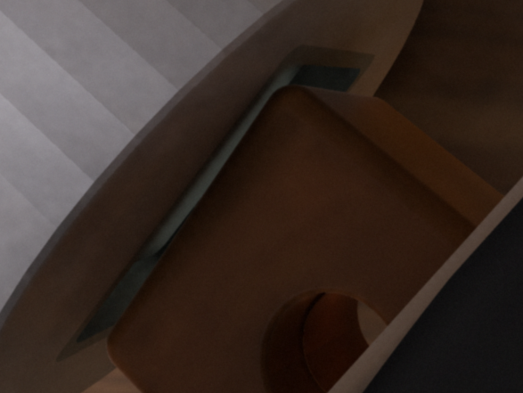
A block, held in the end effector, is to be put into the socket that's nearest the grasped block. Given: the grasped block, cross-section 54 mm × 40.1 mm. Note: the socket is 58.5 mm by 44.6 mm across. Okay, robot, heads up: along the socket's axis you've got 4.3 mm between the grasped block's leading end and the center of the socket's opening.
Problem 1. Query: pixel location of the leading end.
(242, 208)
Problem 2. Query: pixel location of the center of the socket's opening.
(230, 195)
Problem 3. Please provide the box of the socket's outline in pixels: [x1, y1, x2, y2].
[69, 63, 363, 347]
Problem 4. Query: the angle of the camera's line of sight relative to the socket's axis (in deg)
77.3
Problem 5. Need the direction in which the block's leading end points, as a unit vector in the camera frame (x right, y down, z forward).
[-0.73, -0.62, 0.27]
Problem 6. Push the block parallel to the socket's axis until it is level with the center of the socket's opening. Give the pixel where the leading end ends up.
(224, 192)
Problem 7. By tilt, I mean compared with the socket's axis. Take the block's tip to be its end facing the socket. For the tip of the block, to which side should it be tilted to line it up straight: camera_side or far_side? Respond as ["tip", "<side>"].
["tip", "camera_side"]
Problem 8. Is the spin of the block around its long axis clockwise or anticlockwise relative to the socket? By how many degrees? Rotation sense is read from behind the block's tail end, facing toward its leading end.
0.3 degrees anticlockwise
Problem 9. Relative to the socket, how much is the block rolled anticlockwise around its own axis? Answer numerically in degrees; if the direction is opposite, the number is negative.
+0.3
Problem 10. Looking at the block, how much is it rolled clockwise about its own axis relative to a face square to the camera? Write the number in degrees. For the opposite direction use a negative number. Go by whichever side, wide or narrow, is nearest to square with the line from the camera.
-21.3
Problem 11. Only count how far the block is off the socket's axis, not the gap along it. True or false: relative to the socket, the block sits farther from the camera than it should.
False
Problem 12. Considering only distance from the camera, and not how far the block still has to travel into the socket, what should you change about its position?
Move it farther from the camera
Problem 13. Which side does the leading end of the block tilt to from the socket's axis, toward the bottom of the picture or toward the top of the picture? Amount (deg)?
0.6 degrees down
